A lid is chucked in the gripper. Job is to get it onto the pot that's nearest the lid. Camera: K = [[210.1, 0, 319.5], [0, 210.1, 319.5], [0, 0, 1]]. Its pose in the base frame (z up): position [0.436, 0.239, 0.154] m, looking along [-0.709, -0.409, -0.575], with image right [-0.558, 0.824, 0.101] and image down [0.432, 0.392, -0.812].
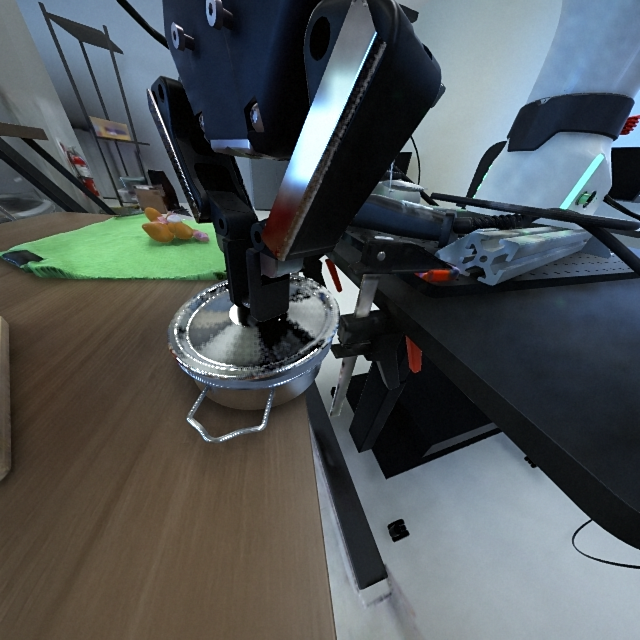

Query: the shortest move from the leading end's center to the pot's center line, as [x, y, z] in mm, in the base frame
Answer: [-1.9, -3.6, 0.0]
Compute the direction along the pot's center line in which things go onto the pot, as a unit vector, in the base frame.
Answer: [0.00, 0.00, -1.00]
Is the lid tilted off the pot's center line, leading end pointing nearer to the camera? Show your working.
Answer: If it were straight, the lid would be seen about 56° from end-on
It's seen about 54° from end-on
Its top leans 56 - 54 = 2° nearer to the camera, so its leading end points further from the camera
So: No
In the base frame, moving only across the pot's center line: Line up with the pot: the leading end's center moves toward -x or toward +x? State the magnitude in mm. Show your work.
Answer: Move to the right ≈ -1.0 mm, along [-0.76, 0.65, 0.00]
Move further from the camera ≈ 4.0 mm, along [-0.65, -0.76, 0.00]
x: -1.0 × -0.76 + 4.0 × -0.65 = -1.8 mm
So: 1.8 mm -x
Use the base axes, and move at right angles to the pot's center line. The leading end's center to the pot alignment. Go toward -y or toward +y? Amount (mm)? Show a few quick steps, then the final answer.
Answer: Move to the right ≈ -1.0 mm, along [-0.76, 0.65, 0.00]
Move further from the camera ≈ 4.0 mm, along [-0.65, -0.76, 0.00]
y: -1.0 × 0.65 + 4.0 × -0.76 = -3.7 mm
So: 3.7 mm -y
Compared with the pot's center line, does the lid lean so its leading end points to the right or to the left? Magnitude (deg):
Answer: 6° right
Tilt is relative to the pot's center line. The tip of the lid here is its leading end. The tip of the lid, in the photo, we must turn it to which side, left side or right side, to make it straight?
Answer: left
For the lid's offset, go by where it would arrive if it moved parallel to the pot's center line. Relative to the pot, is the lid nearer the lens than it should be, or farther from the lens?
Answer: Nearer
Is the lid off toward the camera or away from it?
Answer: toward
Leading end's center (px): (260, 314)
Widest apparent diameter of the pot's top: 161 px
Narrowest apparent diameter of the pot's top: 96 px
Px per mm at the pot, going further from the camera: 0.9
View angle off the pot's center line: 53°
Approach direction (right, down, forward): [-0.10, 0.81, 0.57]
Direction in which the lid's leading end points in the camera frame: [-0.01, 0.77, 0.63]
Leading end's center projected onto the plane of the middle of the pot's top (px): (261, 329)
